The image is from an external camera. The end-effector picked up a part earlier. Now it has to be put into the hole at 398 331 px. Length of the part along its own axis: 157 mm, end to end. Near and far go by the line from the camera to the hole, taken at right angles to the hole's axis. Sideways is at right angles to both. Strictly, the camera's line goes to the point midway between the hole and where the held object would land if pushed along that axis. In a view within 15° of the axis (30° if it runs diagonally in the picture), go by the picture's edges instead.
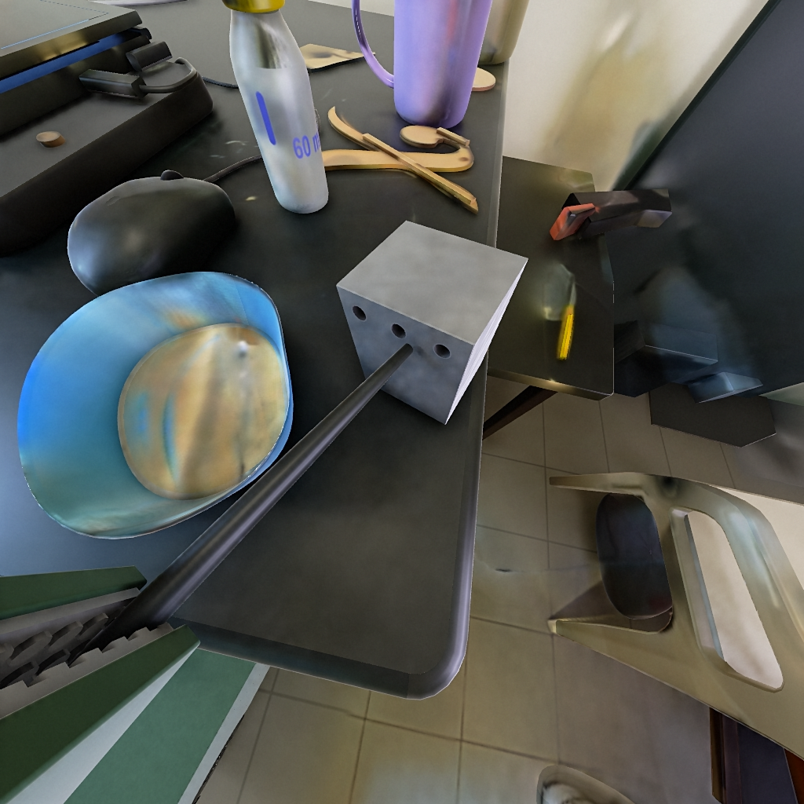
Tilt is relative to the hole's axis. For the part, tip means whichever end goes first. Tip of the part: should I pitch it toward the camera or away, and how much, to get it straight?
Toward, 4°

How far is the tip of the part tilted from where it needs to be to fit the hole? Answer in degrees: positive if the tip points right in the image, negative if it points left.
+6°

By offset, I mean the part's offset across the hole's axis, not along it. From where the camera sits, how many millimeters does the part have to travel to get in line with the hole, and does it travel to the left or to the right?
6 mm, to the left

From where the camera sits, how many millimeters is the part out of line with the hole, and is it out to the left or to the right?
6 mm, to the right
